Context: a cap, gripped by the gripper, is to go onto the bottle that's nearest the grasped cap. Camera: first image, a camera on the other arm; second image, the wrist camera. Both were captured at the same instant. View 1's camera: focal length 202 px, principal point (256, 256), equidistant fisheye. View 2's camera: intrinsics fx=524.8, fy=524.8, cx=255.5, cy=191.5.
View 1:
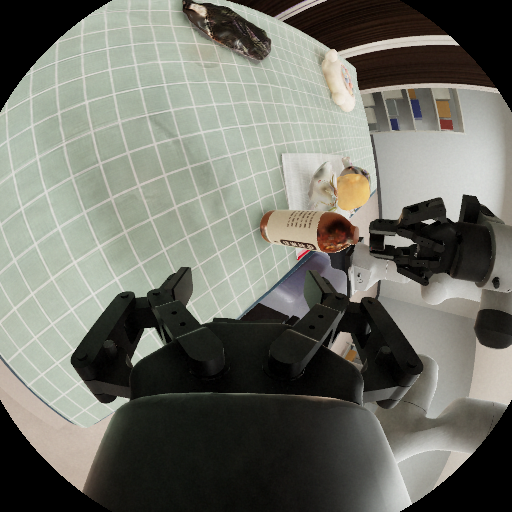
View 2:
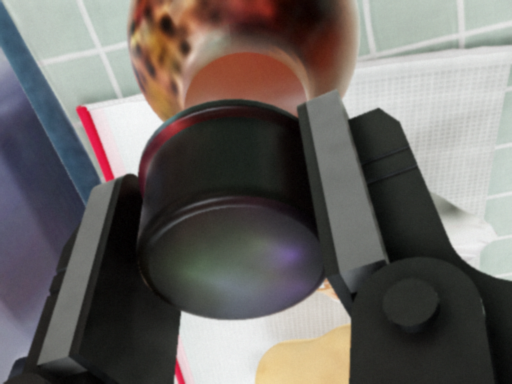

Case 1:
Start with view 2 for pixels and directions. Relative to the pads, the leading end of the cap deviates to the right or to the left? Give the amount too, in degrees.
left, 1°

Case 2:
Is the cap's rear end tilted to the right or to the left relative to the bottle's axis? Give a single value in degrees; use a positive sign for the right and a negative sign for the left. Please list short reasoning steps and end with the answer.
Leading end at (233, 177)
20 mm back along its center line: (236, 263)
If it were straight, that would be at (233, 252)
The difference has a component of 3.5 px to the right
At about 6.64 px/mm, that's 3.5 / 6.64 = 0.5 mm
Its rear end leans asin(0.5 / 20) = 1° that way, so its leading end points to the left
Final answer: 1

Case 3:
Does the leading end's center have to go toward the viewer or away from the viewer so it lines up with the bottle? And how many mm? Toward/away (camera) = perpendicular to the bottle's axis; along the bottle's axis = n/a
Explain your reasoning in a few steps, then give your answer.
View 2: leading end at (233, 177), bottle at (246, 112)
View 1: leading end at (370, 238), bottle at (356, 235)
Let g be the gap along the axis, d the offset away from view 2's camera, and s the offset to the right in view 2
s ≈ -2.5 mm
In view 2 it looks 11.5 mm out along the axis: 0.45 g + 0.89 d + 0.02 s = 11.5
In view 1 it looks 21.6 mm out along the axis: 0.95 g + 0.31 d - 0.07 s = 21.6
Solving: g = 21.9 mm, d = 1.9 mm
Final answer: toward, 1.9 mm

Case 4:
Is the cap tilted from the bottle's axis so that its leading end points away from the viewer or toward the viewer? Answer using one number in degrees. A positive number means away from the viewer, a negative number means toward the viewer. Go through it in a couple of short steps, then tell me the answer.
If it were straight, the cap would be seen about 34° from end-on
It's seen about 41° from end-on
Its rear end leans 41 - 34 = 7° away from the viewer, so its leading end points toward the viewer
Final answer: -7
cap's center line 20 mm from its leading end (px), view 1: (384, 240)
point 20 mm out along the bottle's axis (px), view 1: (369, 237)
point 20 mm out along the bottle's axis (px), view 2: (247, 162)
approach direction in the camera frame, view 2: [-0.03, -0.58, 0.81]
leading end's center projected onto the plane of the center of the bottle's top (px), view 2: (234, 119)
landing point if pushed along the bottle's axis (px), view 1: (356, 236)
